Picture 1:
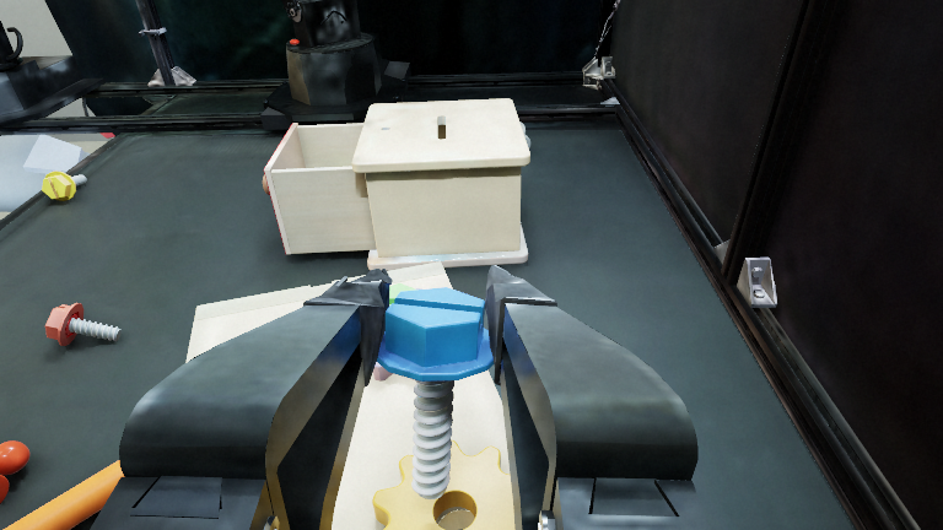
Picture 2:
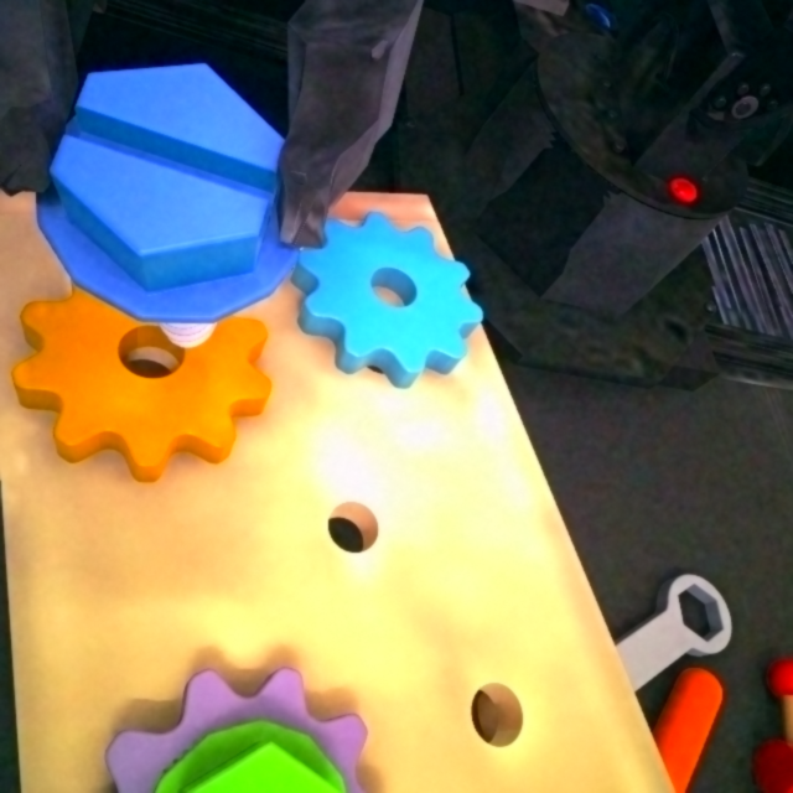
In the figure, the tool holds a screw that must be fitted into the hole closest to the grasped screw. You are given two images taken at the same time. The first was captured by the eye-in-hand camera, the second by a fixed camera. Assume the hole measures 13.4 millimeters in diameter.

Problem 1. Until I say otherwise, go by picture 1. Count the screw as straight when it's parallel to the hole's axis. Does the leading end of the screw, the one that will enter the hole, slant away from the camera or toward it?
toward
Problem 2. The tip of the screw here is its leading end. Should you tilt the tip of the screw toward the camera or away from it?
away
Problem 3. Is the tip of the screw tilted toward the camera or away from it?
toward
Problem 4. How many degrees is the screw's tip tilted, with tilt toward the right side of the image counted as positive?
-6°
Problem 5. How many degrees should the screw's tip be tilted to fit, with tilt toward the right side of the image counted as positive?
6°
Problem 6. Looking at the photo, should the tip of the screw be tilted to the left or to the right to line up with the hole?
To the right.
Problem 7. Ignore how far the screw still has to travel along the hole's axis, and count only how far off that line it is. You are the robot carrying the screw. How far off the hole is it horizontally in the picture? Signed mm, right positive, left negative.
-6.7 mm
